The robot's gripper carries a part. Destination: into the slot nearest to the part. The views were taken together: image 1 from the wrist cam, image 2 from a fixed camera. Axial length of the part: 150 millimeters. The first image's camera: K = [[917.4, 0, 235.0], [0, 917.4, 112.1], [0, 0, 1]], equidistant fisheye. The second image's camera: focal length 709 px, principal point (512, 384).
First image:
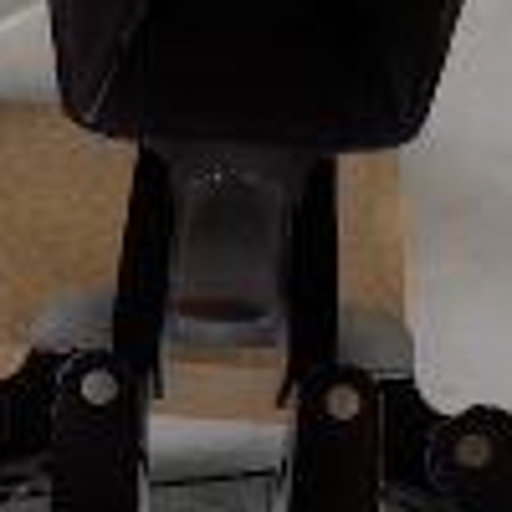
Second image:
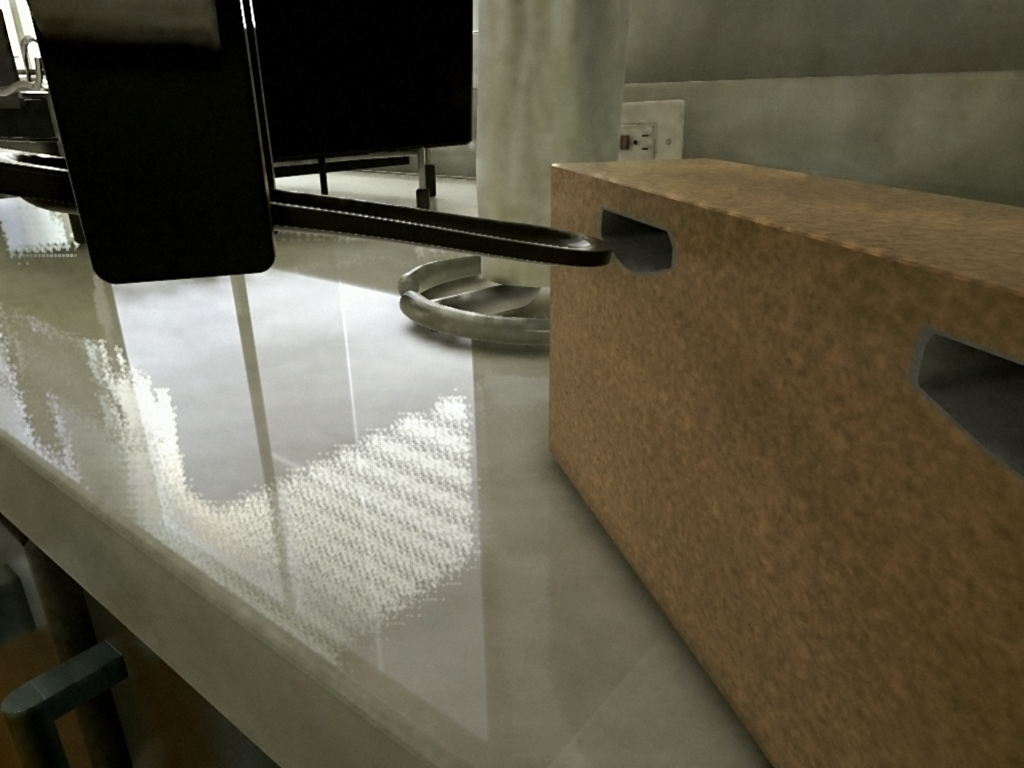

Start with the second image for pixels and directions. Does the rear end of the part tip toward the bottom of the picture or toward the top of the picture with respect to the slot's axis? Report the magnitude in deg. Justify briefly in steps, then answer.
Leading end at (605, 249)
50 mm back along its center line: (298, 225)
If it were straight, that would be at (300, 271)
The difference has a component of 45.9 px toward the top of the picture
At about 6.8 px/mm, that's 45.9 / 6.8 = 6.8 mm
Its rear end leans asin(6.8 / 50) = 8° that way, so its leading end points toward the bottom of the picture
So: up, 8°
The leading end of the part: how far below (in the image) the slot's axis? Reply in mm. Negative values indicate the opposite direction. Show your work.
Leading end at (605, 249), slot at (632, 245)
Gap along the axis ≈ 5.5 mm
Pushed straight in, it lands at (635, 247)
Its miss has a component of 2.0 px toward the bottom of the picture
Scale that way ≈ 5.9 px/mm
Offset = 2.0 / 5.9 = 0.3 mm
So: 0.3
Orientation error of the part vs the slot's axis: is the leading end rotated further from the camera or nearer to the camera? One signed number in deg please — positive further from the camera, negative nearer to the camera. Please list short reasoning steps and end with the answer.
If it were straight, the part would be seen about 67° from end-on
It's seen about 66° from end-on
Its rear end leans 67 - 66 = 1° nearer to the camera, so its leading end points further from the camera
So: 1
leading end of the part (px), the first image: (215, 317)
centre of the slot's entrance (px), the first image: (219, 327)
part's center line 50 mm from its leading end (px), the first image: (221, 235)
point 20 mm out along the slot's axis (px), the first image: (222, 289)
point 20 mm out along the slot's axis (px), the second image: (521, 253)
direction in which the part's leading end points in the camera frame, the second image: [0.95, 0.01, 0.30]
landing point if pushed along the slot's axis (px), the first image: (215, 326)
